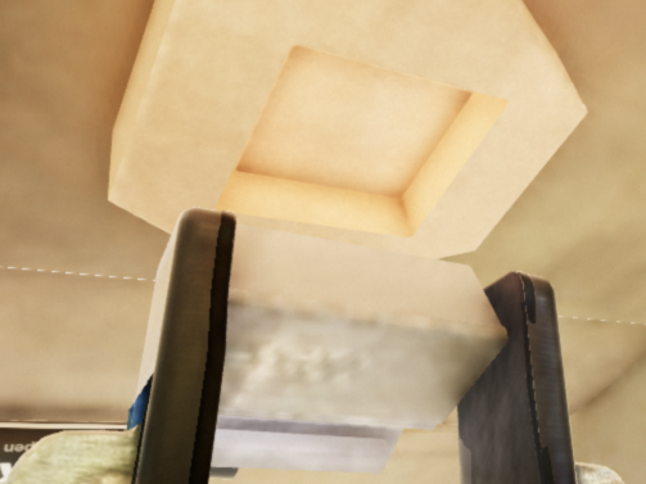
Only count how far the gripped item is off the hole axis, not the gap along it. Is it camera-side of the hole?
No.
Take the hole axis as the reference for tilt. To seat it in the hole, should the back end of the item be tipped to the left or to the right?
left
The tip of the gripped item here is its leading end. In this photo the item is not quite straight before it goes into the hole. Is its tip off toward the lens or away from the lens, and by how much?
Away from the lens, 18.2°
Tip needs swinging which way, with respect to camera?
Toward the camera.
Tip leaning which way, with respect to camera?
Away from the camera.
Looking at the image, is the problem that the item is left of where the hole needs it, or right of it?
It's left of it.
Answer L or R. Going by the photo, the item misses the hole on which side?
L
